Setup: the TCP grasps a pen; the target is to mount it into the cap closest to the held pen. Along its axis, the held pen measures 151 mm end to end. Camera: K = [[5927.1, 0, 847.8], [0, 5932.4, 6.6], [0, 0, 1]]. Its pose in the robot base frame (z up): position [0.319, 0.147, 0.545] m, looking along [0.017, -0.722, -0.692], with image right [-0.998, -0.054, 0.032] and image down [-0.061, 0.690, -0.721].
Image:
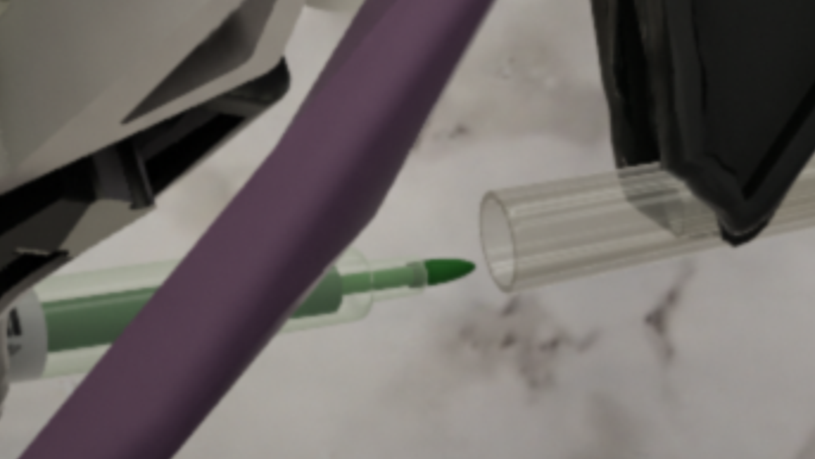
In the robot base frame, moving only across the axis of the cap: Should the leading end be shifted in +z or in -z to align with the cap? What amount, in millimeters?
+z, 6.9 mm

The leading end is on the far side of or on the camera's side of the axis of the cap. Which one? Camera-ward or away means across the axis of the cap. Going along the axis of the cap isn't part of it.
far side

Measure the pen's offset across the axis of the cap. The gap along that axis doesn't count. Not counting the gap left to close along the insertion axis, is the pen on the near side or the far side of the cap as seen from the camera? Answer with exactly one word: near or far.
far

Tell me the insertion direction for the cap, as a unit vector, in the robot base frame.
[-0.89, -0.44, -0.11]

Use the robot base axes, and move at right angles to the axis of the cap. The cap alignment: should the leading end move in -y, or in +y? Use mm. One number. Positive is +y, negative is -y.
3.2

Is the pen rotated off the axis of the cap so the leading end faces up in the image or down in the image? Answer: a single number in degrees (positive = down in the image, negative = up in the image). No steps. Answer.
3

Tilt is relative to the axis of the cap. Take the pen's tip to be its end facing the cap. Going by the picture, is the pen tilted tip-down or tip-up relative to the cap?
tip-down

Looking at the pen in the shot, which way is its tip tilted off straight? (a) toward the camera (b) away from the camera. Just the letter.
b

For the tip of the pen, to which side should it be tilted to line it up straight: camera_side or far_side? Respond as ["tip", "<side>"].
["tip", "camera_side"]
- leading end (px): x=475, y=266
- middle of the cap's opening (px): x=498, y=242
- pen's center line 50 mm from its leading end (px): x=10, y=333
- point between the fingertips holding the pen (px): x=30, y=290
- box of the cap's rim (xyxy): [482, 200, 514, 284]
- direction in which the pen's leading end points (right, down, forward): [0.86, -0.11, 0.50]

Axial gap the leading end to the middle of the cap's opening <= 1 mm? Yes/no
yes
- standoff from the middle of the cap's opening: 0.2 mm
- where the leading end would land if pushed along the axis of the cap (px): x=477, y=265
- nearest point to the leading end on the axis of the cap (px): x=496, y=243
